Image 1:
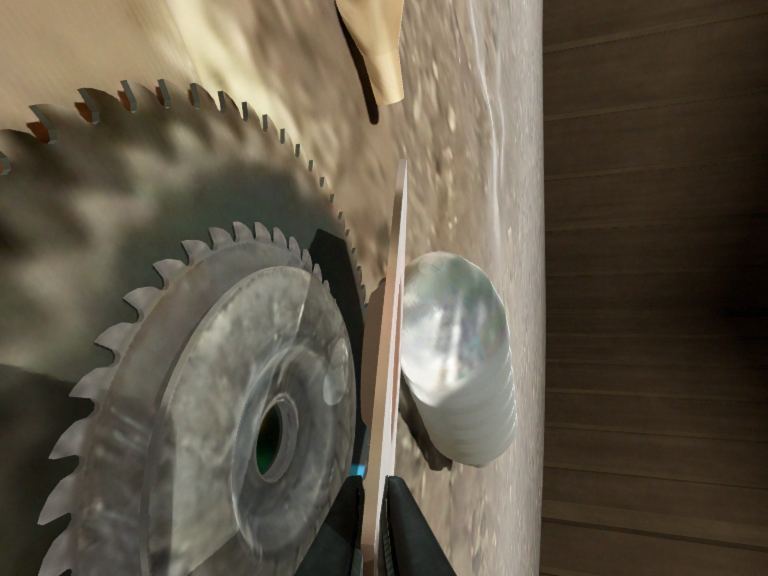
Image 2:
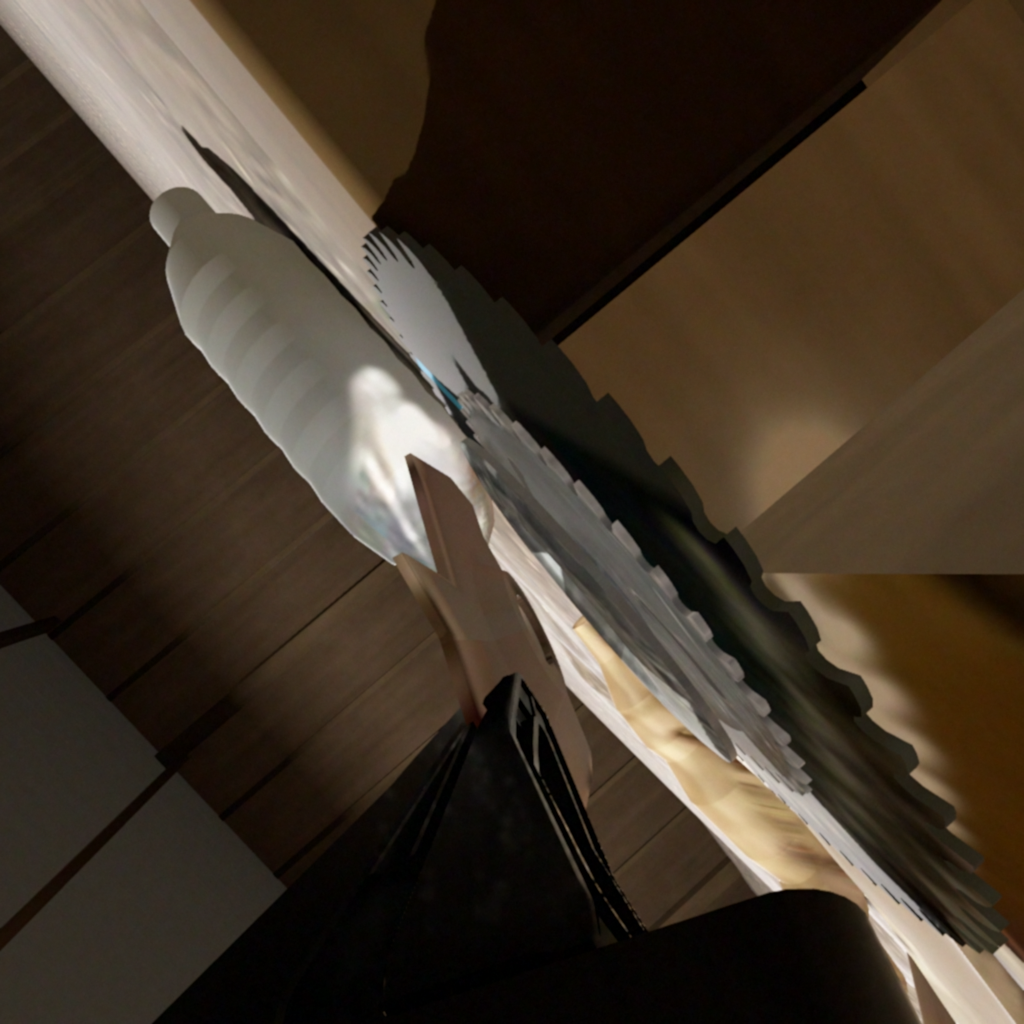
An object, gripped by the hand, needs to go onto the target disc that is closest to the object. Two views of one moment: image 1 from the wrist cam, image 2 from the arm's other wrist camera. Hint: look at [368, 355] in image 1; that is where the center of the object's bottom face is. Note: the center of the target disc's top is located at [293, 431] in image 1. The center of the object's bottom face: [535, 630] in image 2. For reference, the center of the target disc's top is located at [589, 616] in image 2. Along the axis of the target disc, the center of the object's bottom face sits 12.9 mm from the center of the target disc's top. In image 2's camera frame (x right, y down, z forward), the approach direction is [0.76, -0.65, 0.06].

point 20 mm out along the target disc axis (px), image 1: [365, 438]
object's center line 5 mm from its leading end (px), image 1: [385, 356]
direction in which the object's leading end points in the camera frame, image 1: [-1.00, -0.05, 0.07]
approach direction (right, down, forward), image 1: [-0.95, 0.02, 0.32]
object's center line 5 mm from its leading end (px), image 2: [519, 638]
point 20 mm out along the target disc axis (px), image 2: [526, 672]
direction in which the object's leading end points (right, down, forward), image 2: [0.88, -0.46, -0.09]
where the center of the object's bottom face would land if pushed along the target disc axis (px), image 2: [569, 600]
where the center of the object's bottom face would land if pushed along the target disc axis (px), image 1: [329, 354]

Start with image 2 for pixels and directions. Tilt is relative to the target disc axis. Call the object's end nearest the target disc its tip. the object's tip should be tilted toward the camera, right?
no

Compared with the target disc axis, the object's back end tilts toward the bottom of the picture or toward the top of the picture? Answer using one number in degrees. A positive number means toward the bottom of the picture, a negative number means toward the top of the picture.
-14

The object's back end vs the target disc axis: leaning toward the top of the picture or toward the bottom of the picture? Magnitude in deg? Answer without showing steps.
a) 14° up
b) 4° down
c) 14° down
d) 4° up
a

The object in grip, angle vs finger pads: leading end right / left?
right

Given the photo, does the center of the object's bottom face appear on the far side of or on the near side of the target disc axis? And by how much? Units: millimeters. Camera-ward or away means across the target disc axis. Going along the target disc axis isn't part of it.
27.3 mm to the far side

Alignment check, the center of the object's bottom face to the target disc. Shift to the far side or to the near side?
near side
